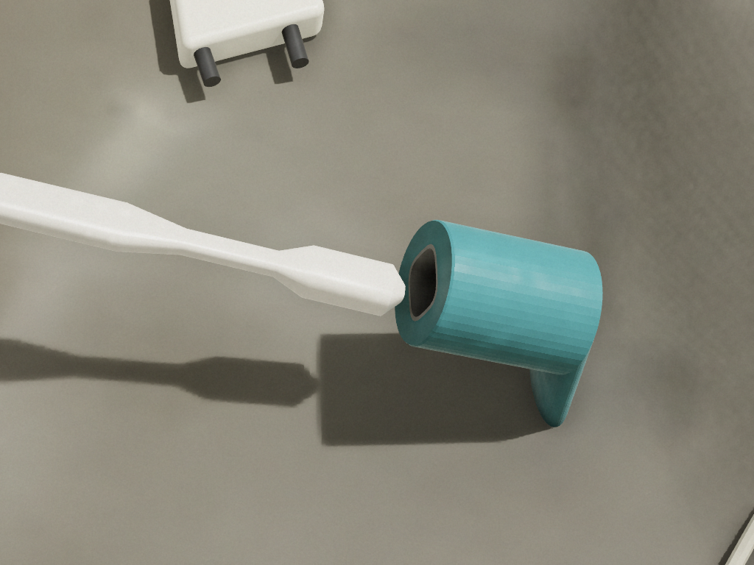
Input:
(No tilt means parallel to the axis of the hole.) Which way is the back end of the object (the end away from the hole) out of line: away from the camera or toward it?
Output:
Away from the camera
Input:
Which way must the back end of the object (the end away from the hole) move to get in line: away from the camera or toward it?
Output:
Toward it
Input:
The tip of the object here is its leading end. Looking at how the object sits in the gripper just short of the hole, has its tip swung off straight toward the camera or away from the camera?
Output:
Its tip has swung 9° toward the camera.
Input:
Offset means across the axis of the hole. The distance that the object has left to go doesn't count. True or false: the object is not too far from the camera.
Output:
False
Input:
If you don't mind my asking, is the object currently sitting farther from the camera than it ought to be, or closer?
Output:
farther
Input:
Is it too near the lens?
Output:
No
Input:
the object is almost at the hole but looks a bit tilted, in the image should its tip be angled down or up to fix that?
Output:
its tip should be angled up.
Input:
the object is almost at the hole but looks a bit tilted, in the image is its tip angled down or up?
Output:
its tip is angled down.
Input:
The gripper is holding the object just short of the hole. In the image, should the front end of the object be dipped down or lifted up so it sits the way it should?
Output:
up
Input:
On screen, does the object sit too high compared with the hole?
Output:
No
